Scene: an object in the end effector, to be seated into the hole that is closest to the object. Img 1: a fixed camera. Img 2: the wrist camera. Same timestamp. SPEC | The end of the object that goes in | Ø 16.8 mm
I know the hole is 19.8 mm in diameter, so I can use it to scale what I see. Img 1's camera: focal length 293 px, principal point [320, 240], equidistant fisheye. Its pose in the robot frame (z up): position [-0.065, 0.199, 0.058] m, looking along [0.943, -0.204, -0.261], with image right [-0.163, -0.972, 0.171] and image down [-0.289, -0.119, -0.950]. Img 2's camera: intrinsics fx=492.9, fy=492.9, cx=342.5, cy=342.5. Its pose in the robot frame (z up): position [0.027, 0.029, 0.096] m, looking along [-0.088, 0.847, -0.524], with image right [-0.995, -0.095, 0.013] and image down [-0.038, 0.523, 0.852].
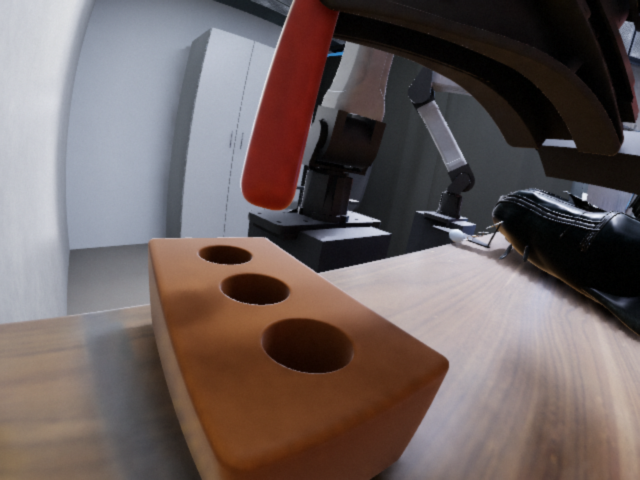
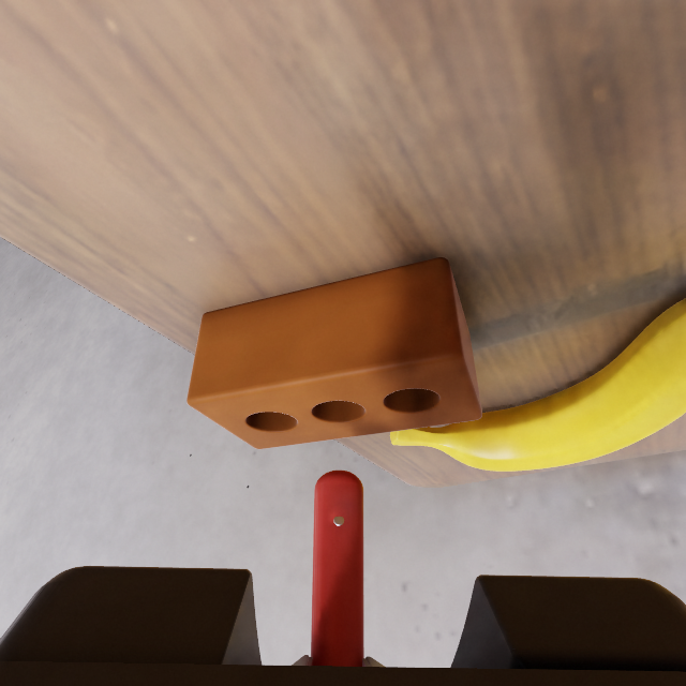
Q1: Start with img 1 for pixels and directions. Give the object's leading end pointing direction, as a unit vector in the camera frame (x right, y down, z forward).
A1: [-0.26, 0.94, 0.21]
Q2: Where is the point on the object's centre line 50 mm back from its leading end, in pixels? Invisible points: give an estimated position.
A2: [314, 32]
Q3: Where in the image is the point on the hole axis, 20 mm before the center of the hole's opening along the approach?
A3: [262, 219]
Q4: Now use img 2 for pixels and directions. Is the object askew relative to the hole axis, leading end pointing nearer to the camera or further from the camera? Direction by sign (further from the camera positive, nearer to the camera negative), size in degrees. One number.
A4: 6
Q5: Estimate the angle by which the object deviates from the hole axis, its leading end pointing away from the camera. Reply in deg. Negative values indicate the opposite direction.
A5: 6
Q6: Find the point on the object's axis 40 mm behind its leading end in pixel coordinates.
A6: [337, 601]
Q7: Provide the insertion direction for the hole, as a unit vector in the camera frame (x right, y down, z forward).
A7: [-0.01, -0.85, 0.52]
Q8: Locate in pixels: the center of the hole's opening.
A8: [338, 412]
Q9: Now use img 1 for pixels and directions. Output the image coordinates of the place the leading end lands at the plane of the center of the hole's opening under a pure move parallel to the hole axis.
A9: [255, 287]
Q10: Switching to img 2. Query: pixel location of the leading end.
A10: [339, 473]
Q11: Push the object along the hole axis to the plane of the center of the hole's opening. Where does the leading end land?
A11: [338, 412]
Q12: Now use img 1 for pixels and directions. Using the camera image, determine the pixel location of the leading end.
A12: [264, 207]
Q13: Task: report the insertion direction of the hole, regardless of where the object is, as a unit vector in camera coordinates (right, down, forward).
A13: [-0.17, 0.95, 0.26]
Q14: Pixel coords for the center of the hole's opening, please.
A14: [255, 287]
